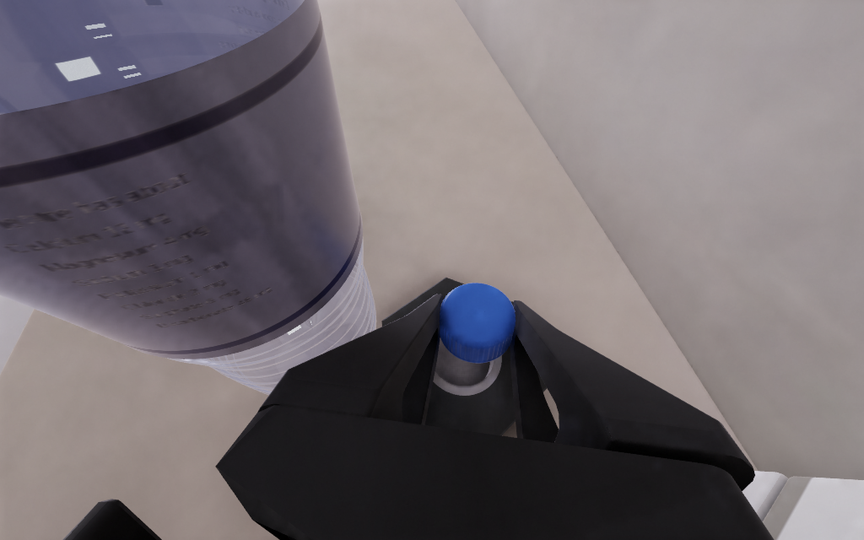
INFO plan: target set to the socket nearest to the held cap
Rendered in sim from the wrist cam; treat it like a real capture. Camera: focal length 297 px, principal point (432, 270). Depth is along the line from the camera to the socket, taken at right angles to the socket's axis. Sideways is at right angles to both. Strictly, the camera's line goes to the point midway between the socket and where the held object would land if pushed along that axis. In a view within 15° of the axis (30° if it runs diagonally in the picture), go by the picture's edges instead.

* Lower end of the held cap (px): (475, 328)
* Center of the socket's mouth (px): (461, 352)
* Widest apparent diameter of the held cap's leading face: 74 px
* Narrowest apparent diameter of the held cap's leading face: 65 px
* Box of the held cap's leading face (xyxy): [439, 298, 512, 363]
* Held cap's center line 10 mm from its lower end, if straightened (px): (480, 318)
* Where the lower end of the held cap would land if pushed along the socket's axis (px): (466, 345)

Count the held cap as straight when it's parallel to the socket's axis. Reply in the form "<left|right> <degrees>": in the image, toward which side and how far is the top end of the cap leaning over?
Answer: left 10

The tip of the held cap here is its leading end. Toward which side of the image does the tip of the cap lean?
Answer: Right

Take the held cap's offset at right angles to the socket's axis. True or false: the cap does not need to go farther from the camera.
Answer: True
